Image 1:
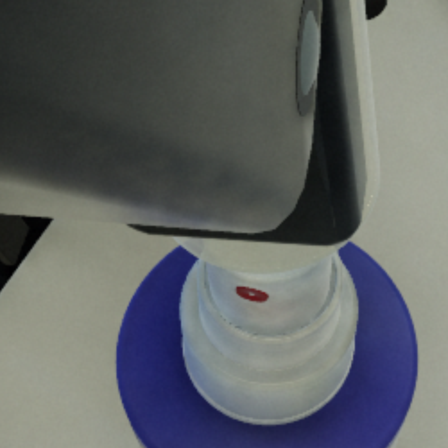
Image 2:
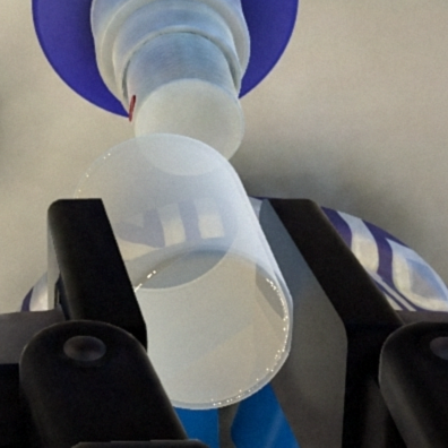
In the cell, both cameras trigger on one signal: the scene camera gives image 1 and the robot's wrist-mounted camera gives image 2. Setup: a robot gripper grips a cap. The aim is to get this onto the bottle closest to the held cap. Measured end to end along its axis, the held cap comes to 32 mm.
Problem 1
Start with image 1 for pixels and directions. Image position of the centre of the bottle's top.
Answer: [268, 220]
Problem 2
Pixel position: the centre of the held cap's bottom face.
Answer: [266, 175]
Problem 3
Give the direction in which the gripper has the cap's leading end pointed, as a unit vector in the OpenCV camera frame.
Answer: [-0.03, 0.47, 0.88]
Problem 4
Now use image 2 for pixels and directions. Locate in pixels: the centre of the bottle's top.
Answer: [188, 129]
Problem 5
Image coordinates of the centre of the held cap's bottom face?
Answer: [158, 214]
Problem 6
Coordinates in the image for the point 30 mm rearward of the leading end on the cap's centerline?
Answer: [202, 325]
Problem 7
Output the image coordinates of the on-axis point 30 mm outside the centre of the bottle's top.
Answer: [207, 232]
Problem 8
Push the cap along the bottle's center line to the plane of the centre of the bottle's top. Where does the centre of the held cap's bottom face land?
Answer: [147, 132]
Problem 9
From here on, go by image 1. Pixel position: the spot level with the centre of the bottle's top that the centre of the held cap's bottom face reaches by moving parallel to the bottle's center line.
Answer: [267, 265]
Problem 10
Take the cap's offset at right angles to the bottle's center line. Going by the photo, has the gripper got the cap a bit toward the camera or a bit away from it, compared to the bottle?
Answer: A bit toward the camera, 6.3 mm.
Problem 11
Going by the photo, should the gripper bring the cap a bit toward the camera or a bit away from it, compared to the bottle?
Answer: A bit away from the camera, 6.3 mm.
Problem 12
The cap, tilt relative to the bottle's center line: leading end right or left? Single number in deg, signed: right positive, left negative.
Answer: 5
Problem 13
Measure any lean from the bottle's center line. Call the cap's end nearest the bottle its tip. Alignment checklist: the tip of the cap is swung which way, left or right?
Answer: right
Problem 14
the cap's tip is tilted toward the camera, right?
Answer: yes
